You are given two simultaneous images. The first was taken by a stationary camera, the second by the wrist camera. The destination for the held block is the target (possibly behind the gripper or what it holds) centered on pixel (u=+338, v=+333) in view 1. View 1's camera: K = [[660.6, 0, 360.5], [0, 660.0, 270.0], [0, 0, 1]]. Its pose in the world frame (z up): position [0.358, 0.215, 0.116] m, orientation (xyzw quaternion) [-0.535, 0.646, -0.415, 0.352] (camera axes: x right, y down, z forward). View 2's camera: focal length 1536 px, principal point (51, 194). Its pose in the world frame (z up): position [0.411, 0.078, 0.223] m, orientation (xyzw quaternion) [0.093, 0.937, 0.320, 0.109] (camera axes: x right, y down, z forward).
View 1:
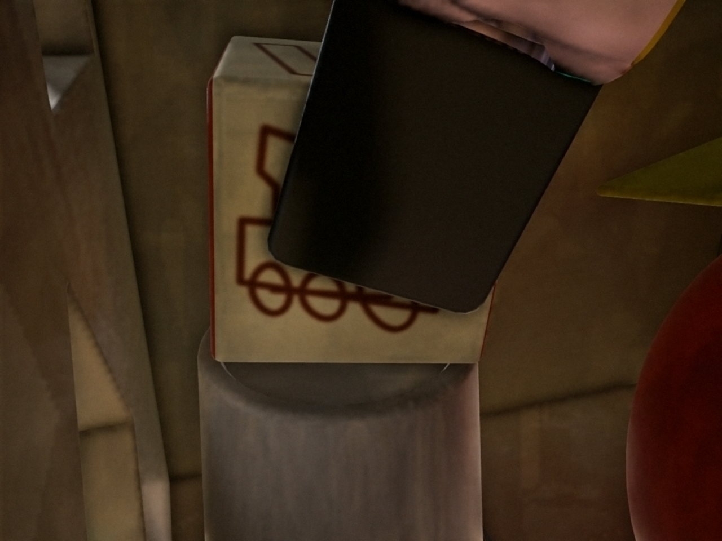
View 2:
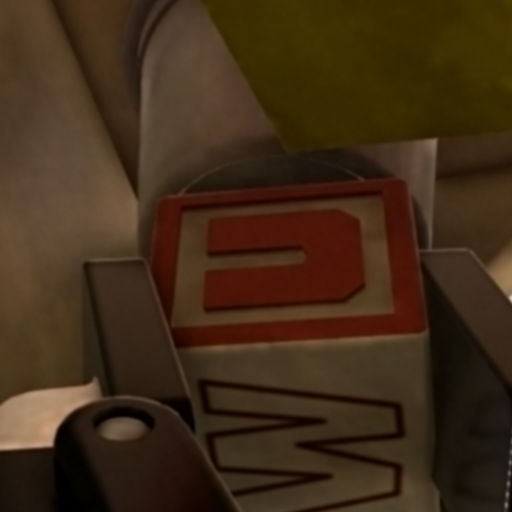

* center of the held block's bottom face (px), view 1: (339, 301)
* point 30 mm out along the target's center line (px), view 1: (331, 108)
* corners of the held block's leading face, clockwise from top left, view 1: (227, 249), (428, 255), (484, 368), (210, 366)
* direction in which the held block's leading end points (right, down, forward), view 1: [-0.09, 0.90, 0.44]
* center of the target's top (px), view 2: (280, 256)
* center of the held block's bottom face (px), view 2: (292, 284)
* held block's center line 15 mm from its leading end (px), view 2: (293, 360)
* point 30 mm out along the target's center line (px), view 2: (273, 429)
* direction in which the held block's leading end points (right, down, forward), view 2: [0.12, -0.54, 0.83]
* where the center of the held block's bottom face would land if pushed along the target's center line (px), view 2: (293, 255)
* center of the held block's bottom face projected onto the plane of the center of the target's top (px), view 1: (340, 339)
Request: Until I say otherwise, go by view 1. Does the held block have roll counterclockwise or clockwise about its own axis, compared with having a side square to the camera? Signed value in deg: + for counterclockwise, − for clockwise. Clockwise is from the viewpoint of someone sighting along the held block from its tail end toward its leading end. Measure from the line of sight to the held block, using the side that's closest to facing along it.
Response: +8
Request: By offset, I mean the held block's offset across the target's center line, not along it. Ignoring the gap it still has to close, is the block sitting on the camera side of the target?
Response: Yes
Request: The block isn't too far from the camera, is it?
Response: No, it isn't.
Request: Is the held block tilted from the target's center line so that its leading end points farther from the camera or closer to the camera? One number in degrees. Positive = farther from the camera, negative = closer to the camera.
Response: +2
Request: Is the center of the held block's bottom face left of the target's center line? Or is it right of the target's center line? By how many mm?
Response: 0.2 mm right
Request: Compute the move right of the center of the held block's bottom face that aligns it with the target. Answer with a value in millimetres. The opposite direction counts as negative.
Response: -0.2
